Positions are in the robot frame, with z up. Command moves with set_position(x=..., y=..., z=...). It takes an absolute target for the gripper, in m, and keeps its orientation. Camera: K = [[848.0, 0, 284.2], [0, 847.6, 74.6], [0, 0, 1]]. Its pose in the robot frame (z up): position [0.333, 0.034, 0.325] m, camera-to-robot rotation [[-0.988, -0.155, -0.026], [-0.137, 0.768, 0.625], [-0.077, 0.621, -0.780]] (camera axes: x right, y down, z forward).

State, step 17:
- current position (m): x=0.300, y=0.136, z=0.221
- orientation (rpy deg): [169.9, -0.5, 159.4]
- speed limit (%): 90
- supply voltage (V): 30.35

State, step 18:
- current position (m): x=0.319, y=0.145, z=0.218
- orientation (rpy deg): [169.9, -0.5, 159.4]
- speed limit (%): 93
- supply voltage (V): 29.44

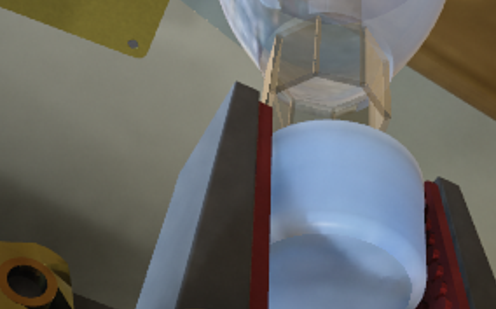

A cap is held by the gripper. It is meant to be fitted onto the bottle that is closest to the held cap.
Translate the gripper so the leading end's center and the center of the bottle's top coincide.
set_position(x=0.320, y=0.150, z=0.197)

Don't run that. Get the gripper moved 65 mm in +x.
set_position(x=0.384, y=0.145, z=0.218)

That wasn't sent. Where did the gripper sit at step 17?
x=0.300, y=0.136, z=0.221
